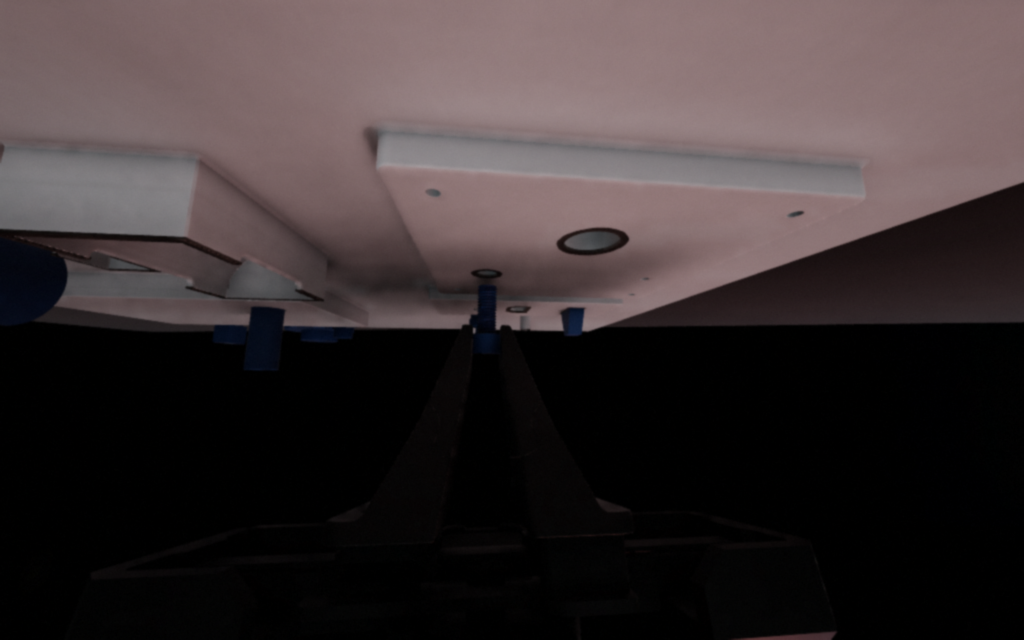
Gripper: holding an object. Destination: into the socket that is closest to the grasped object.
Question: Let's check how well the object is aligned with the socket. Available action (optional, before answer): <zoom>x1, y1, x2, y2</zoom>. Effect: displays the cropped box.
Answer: <zoom>430, 250, 550, 370</zoom>
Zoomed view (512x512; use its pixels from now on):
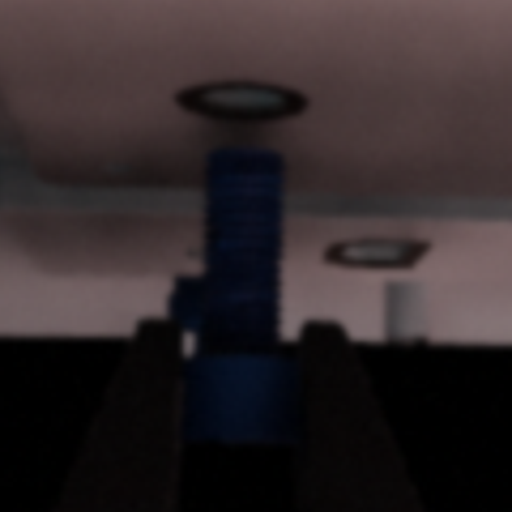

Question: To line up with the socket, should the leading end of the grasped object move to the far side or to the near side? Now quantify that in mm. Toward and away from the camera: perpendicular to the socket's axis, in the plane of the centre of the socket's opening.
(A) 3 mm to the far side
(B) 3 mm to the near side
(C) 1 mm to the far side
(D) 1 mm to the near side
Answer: B

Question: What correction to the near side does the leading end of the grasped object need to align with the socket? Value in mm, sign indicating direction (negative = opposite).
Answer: 3
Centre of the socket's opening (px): (242, 102)
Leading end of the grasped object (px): (245, 156)
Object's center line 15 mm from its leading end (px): (242, 306)
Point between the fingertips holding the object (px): (253, 330)
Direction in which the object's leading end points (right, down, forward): [0.01, -0.99, 0.12]
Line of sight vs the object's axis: 77.2°
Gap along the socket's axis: 5 mm
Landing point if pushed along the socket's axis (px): (246, 111)
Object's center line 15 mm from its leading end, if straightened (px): (243, 306)
